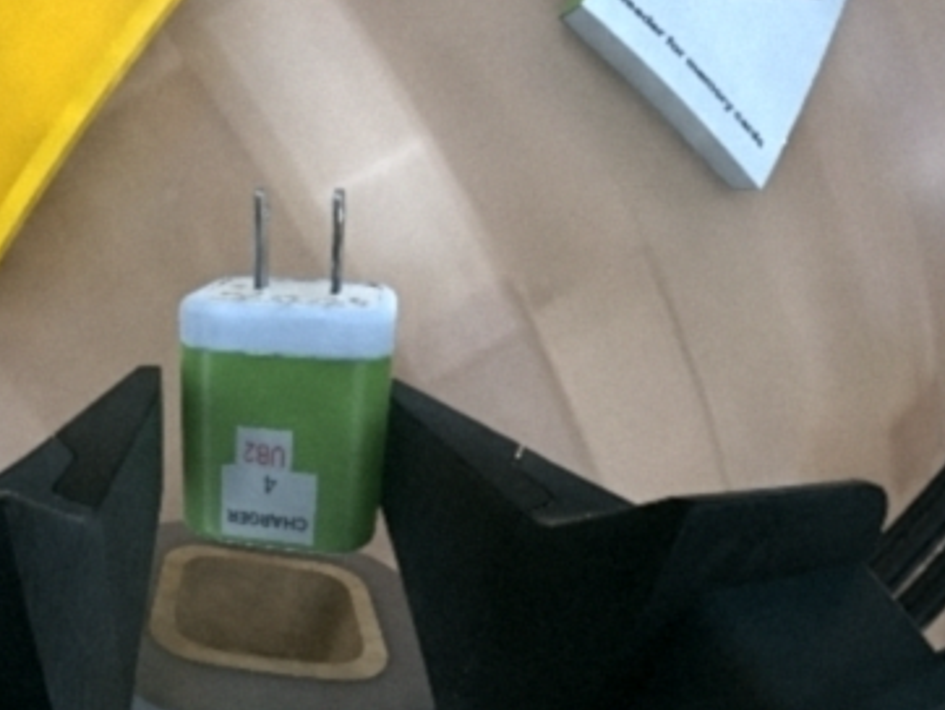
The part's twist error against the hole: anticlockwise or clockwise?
The twist error is clockwise.
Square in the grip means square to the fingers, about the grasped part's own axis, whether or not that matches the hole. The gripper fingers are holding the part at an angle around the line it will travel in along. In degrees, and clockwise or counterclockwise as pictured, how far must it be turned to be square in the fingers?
14 degrees, counterclockwise
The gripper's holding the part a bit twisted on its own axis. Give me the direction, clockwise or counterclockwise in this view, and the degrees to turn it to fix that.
Counterclockwise, 14°
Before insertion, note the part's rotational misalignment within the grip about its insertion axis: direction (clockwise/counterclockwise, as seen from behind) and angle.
Clockwise, 14°
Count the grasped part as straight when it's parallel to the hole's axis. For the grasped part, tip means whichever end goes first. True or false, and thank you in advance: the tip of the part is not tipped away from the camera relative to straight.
False
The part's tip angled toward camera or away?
away
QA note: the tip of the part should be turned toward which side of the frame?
Left
